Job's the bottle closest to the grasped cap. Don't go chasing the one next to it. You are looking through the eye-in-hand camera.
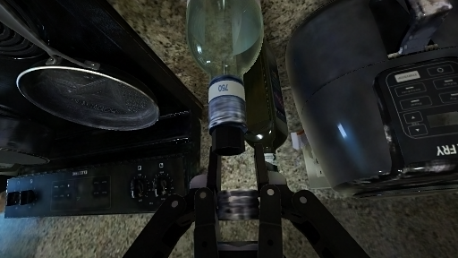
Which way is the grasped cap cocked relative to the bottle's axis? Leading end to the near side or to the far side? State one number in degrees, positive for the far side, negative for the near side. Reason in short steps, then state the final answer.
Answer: If it were straight, the grasped cap would be seen about 85° from end-on
It's seen about 82° from end-on
Its tail end leans 85 - 82 = 3° to the near side, so its leading end points to the far side
Answer: +3
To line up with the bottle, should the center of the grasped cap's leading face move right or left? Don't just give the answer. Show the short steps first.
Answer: Leading end at (237, 192), bottle at (228, 151)
Gap along the axis ≈ 27.2 mm
Pushed straight on, it lands at (235, 155)
Its miss has a component of 7.1 px right
Scale that way ≈ 1.33 px/mm
Offset = 7.1 / 1.33 = 5.3 mm
Answer: Left
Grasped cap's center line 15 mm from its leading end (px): (238, 215)
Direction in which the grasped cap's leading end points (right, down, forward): [-0.02, -0.89, 0.45]
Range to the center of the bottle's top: 13.8 cm
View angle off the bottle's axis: 73 degrees
